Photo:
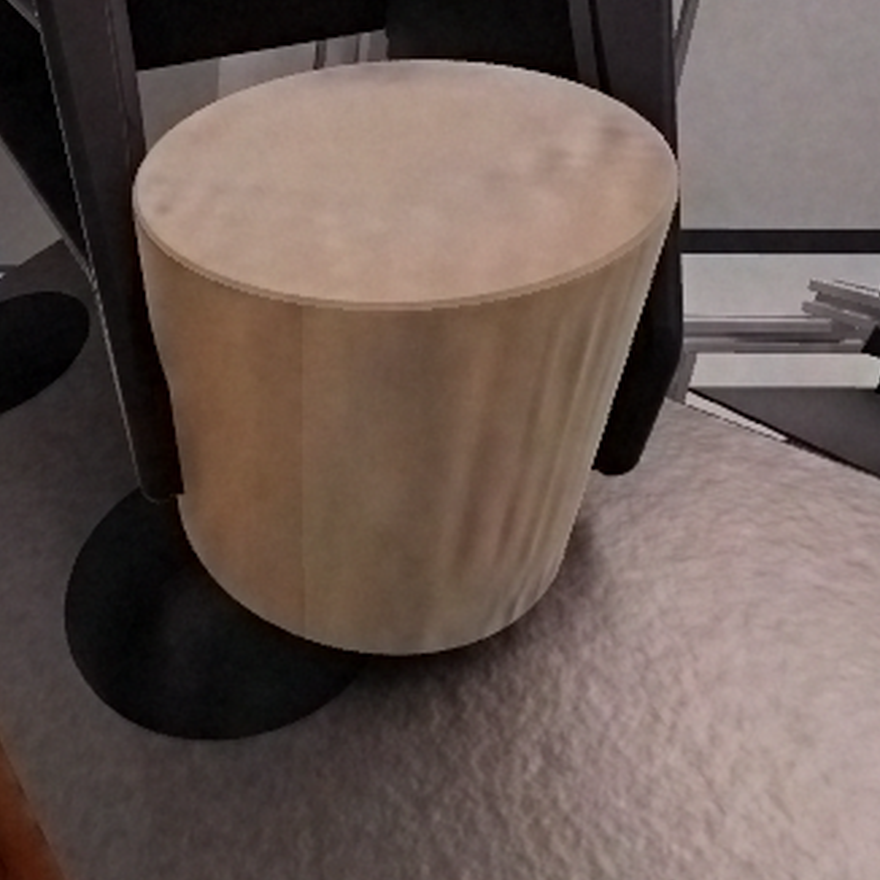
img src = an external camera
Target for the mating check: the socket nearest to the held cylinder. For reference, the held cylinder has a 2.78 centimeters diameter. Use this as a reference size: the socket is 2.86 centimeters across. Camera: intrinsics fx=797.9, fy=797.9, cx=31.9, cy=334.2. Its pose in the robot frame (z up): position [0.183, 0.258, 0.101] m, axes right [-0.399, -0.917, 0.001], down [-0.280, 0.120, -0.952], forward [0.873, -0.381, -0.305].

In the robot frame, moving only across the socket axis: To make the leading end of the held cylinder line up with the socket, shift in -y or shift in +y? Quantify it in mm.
10.2 mm +y
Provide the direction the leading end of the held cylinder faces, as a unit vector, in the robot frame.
[0.23, -0.33, -0.92]
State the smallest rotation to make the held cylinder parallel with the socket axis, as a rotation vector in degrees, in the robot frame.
[-8, 8, -5]
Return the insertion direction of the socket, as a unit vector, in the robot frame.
[0.06, -0.47, -0.88]
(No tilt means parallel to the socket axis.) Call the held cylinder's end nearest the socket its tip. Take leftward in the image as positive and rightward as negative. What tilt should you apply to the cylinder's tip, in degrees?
-12°
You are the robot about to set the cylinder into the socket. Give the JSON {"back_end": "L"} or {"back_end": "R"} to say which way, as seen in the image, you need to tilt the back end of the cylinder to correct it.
{"back_end": "L"}
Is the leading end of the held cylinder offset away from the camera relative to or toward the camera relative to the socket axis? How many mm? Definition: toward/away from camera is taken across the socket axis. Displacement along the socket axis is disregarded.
0.6 mm toward
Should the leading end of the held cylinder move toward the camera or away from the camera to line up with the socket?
away
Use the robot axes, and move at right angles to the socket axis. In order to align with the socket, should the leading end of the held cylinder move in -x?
no
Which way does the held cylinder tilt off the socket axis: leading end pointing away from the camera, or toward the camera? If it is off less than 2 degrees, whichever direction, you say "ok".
away
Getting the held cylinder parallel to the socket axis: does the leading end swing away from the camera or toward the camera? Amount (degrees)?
5 degrees toward
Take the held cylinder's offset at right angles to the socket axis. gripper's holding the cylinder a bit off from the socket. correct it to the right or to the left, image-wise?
to the left
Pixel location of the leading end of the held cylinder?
[356, 493]
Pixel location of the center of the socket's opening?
[217, 575]
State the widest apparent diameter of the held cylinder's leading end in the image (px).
390
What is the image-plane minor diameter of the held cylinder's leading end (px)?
278
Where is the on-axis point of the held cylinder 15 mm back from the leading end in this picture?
[364, 349]
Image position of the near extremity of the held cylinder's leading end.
[434, 656]
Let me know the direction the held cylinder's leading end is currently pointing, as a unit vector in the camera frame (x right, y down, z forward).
[0.21, 0.77, 0.60]
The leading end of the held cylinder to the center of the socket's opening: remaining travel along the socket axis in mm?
5.1 mm
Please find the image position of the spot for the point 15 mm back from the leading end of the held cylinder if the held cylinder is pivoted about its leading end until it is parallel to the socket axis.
[312, 350]
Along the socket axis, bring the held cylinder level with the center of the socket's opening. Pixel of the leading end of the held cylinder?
[369, 534]
